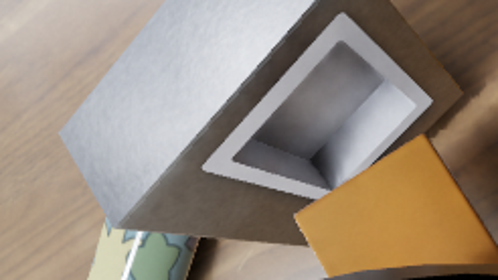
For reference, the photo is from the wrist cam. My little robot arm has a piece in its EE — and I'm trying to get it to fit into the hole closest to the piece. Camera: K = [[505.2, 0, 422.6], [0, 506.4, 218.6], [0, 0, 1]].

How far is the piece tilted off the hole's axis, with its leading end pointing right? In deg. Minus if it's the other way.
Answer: 9

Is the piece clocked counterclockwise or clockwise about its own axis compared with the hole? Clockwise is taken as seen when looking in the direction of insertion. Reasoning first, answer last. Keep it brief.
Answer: Across its leading end, its midline runs from (326, 221) to (438, 151)
Matched to the hole, that would run from (329, 222) to (436, 150)
So it's rolled about 8° clockwise
=> Clockwise

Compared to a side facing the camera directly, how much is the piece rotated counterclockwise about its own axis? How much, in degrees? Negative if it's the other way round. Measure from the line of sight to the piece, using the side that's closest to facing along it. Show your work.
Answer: Across its leading end, its midline runs from (326, 221) to (438, 151)
Square to the camera, that would run from (323, 220) to (438, 154)
So it's rolled about 9° counterclockwise
=> 9

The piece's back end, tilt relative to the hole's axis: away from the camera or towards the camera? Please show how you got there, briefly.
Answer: If it were straight, the piece would be seen about 66° from end-on
It's seen about 75° from end-on
Its back end leans 75 - 66 = 9° away from the camera, so its leading end points towards the camera
=> Away

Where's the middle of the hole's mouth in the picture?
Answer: (336, 129)

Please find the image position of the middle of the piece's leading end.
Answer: (381, 187)

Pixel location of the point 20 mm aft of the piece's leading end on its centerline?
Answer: (413, 242)

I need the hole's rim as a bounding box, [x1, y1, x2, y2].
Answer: [229, 38, 417, 191]

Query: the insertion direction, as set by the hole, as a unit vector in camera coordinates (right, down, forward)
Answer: [-0.61, -0.73, 0.31]

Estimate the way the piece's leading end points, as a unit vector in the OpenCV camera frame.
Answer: [-0.50, -0.85, 0.16]

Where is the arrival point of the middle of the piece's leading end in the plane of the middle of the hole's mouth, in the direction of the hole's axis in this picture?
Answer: (335, 131)
